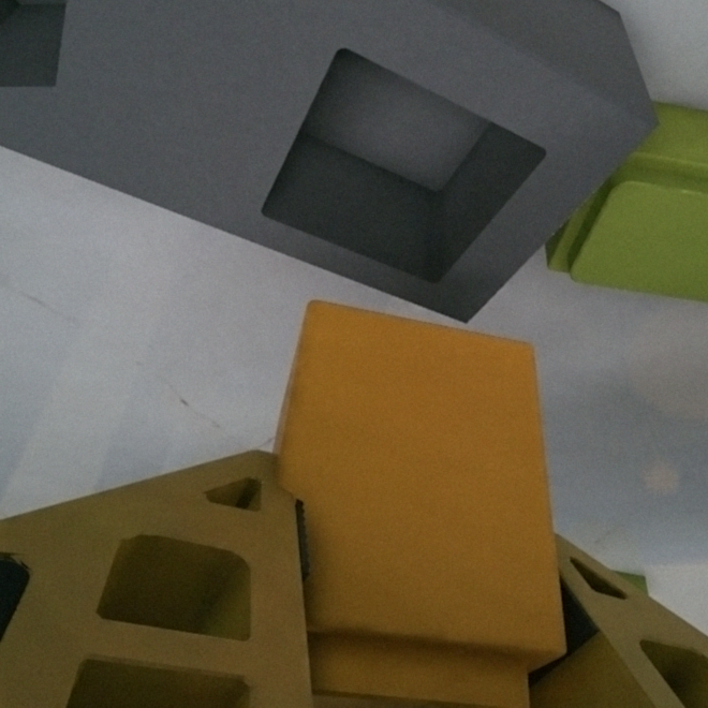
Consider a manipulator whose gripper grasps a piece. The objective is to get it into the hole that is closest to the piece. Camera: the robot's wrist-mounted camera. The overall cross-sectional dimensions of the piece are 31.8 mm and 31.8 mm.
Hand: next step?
Twist the piece 12 degrees clockwise, as seen from its tail end. Move the piece 2.5 mm left and 17.7 mm toward the camera. Then push it straight in.
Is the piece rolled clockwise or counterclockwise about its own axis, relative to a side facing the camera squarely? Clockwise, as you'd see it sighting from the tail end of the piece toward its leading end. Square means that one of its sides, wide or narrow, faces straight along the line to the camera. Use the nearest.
clockwise
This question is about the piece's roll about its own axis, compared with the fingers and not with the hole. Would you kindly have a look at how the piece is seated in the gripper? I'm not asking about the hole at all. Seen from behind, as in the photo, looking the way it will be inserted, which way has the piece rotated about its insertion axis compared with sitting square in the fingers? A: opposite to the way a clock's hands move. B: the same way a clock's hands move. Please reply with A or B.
A
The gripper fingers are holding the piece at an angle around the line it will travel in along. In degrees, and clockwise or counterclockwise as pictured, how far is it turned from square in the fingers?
13 degrees, counterclockwise
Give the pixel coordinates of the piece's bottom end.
(396, 384)
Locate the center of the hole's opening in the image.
(396, 184)
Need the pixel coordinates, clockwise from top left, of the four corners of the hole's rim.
(339, 44), (550, 151), (436, 285), (258, 214)
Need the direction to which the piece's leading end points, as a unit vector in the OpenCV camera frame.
[0.04, -0.75, 0.66]
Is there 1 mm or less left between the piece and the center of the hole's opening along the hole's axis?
no
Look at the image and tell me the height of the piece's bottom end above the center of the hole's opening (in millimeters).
25.2 mm
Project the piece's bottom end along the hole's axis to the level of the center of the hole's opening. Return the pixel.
(404, 264)
